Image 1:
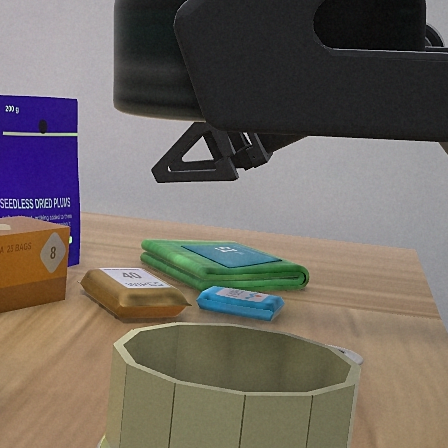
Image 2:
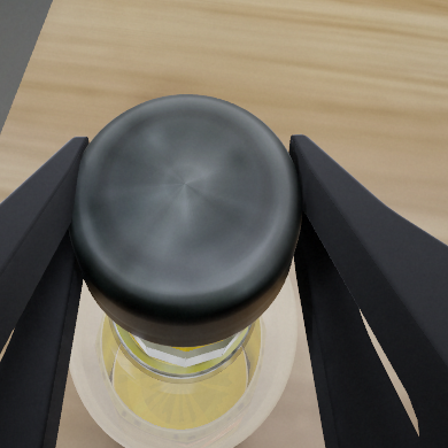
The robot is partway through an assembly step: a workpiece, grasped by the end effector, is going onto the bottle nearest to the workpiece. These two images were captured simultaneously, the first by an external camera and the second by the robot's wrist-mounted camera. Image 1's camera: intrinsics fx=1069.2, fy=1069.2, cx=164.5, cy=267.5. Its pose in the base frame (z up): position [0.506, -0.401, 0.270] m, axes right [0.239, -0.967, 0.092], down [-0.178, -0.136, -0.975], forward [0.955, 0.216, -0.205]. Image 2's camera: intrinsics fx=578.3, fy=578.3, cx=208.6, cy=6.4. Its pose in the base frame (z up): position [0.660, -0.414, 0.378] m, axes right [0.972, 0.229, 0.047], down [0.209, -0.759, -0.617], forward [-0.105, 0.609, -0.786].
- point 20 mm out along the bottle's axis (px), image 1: [252, 219]
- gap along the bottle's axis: 3.56 cm
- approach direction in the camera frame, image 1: [-0.09, 0.97, 0.20]
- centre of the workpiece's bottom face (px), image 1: [265, 108]
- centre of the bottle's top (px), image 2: [187, 273]
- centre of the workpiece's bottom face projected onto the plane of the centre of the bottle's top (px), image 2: [184, 273]
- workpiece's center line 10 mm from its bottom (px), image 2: [185, 204]

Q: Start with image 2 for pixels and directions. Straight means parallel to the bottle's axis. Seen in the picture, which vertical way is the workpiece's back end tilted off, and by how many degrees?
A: Up, 5°

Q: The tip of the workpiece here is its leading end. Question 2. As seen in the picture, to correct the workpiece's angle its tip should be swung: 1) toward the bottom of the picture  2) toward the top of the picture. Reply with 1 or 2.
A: 2
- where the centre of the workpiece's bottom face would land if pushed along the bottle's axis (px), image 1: [238, 357]

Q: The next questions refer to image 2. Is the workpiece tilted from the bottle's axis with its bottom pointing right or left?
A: right

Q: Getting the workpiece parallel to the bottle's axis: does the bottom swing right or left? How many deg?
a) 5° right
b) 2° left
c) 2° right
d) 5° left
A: b
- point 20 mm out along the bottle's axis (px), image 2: [189, 249]
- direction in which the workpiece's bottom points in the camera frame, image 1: [0.00, 0.97, 0.23]
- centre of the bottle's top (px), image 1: [237, 355]
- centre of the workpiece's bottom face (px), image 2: [186, 227]

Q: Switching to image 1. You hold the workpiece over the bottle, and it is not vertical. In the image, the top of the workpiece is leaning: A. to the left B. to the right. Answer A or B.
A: A

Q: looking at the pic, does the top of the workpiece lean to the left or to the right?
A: left
